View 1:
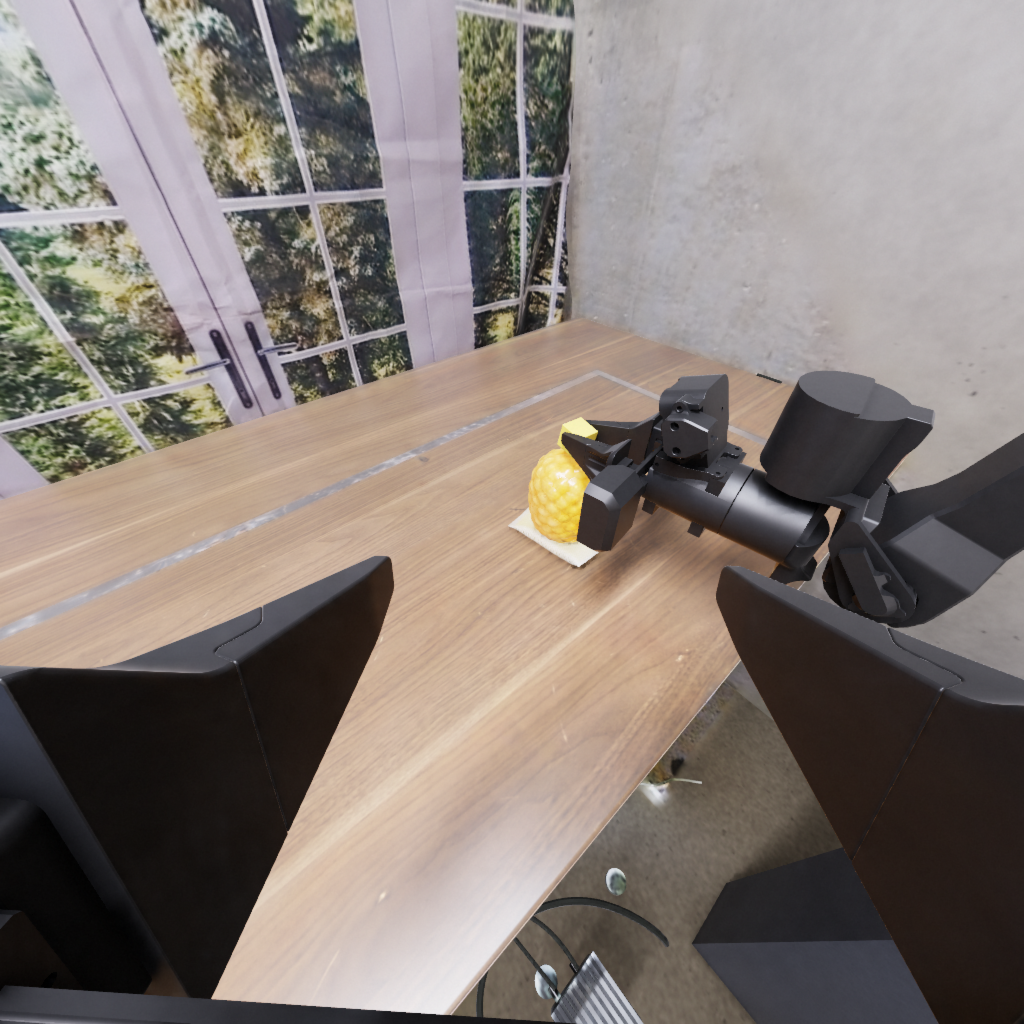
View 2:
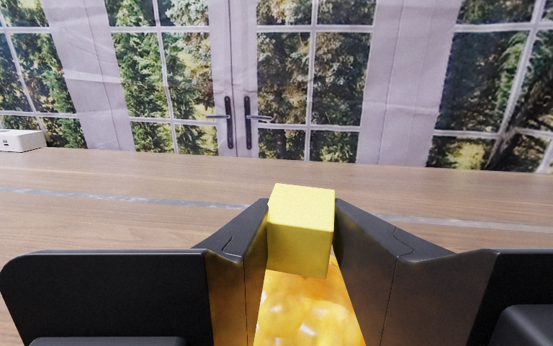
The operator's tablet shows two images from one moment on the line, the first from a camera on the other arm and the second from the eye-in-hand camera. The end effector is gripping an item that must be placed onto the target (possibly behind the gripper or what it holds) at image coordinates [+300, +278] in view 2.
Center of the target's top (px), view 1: (576, 457)
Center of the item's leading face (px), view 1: (574, 447)
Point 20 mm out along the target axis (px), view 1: (578, 440)
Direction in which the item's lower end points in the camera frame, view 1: [-0.13, 0.64, 0.76]
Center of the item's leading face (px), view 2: (297, 251)
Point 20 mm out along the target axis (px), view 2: (302, 237)
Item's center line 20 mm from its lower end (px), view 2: (300, 213)
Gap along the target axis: 11 mm
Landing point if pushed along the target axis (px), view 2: (296, 273)
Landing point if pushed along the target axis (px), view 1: (573, 457)
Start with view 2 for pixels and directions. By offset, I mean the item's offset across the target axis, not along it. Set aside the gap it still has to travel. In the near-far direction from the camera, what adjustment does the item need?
Move it nearer the camera.
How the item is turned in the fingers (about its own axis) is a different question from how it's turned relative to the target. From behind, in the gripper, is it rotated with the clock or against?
with
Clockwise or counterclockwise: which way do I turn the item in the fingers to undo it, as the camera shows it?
counterclockwise
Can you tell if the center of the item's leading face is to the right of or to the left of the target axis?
Left
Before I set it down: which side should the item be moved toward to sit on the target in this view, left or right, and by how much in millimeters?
Right, 2 millimeters
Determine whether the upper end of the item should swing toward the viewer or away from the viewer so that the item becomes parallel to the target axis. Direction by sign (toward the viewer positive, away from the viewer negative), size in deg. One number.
-11
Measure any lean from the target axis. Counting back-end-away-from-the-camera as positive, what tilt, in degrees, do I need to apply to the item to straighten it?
11 degrees
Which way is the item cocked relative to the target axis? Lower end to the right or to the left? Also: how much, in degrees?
Left, 1°
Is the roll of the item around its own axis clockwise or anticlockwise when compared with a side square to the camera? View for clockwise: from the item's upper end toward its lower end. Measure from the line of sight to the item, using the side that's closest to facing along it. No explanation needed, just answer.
Clockwise
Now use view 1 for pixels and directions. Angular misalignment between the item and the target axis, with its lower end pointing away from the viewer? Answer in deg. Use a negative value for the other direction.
+6
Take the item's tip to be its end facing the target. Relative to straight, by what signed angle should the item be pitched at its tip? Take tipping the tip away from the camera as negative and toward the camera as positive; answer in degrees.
+6°
